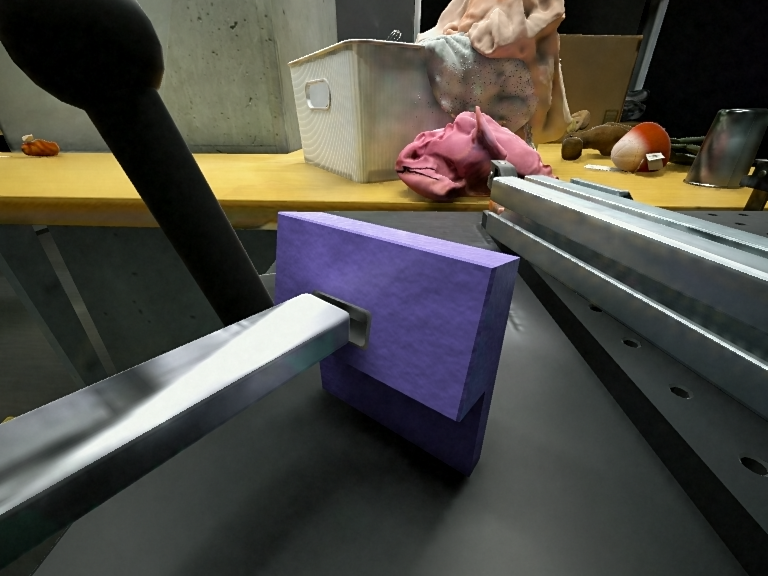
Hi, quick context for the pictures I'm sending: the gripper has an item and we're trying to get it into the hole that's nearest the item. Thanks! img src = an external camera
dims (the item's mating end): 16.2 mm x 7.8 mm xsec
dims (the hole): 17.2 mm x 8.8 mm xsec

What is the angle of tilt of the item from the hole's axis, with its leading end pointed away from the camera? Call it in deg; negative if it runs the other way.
-4
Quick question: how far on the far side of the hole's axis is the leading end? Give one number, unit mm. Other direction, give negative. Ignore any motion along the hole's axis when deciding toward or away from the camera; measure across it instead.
1.7
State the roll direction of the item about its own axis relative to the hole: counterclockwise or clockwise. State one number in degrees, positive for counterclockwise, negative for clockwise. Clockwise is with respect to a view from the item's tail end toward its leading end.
0
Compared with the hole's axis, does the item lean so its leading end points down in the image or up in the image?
Up
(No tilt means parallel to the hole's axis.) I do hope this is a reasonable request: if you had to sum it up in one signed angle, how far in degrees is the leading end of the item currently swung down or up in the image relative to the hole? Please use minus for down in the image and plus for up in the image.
+7°
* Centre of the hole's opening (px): x=338, y=318
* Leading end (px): x=329, y=314
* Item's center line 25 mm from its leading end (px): x=237, y=363
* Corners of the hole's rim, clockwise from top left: x=315, y=291, x=368, y=313, x=363, y=347, x=312, y=323
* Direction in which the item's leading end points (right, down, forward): [0.58, -0.31, 0.76]
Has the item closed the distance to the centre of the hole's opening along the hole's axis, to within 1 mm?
Yes
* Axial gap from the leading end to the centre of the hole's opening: 0.9 mm
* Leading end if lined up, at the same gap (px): x=336, y=319
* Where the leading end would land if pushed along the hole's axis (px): x=331, y=313
